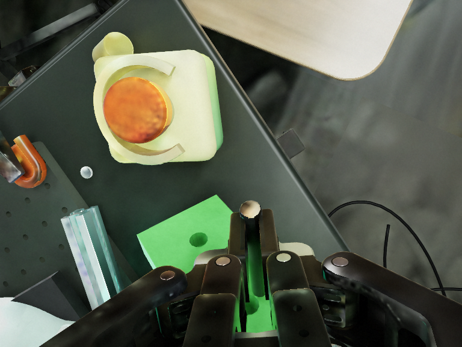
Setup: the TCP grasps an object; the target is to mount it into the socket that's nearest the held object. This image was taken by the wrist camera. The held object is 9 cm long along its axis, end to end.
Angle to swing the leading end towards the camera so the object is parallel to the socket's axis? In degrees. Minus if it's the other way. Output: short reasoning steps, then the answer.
If it were straight, the object would be seen about 33° from end-on
It's seen about 22° from end-on
Its tail end leans 33 - 22 = 11° closer to the camera, so its leading end points farther from the camera
Answer: 11
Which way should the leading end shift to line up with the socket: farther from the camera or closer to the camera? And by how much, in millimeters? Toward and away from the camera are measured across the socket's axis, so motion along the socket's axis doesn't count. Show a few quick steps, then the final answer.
Leading end at (259, 290), socket at (248, 304)
Gap along the axis ≈ 5.6 mm
Pushed straight in, it lands at (260, 295)
Its miss has a component of 7.5 px farther from the camera
Scale that way ≈ 1.48 px/mm
Offset = 7.5 / 1.48 = 5.1 mm
Answer: 5.1 mm closer
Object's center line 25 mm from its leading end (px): (257, 272)
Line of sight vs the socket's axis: 31°
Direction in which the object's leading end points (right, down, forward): [0.11, 0.62, 0.77]
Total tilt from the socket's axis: 11°
